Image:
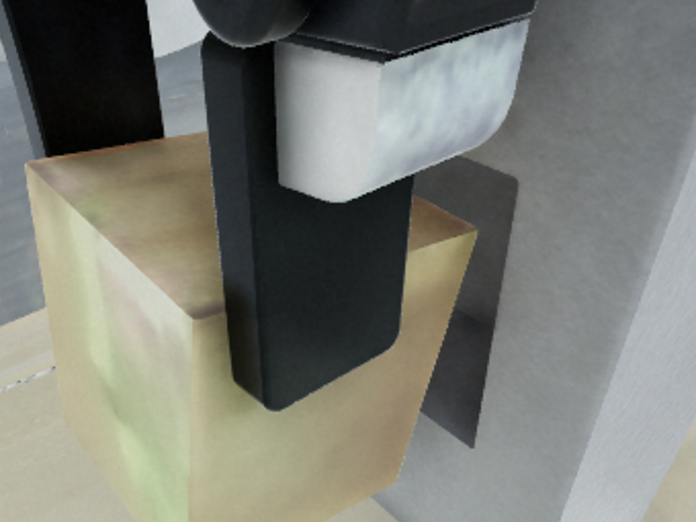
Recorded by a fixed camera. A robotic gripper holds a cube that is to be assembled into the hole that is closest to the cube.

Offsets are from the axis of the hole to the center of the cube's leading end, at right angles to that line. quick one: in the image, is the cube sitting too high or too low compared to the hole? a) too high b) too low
b

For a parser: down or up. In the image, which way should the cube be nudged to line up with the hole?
up

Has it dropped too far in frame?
Yes

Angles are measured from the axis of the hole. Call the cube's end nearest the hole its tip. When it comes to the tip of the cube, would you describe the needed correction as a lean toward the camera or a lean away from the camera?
Toward

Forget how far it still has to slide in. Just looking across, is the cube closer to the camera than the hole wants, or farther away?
farther away

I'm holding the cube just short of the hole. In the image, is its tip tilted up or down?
Down

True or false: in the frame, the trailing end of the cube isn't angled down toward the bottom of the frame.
True

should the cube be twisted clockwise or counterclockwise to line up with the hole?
counterclockwise
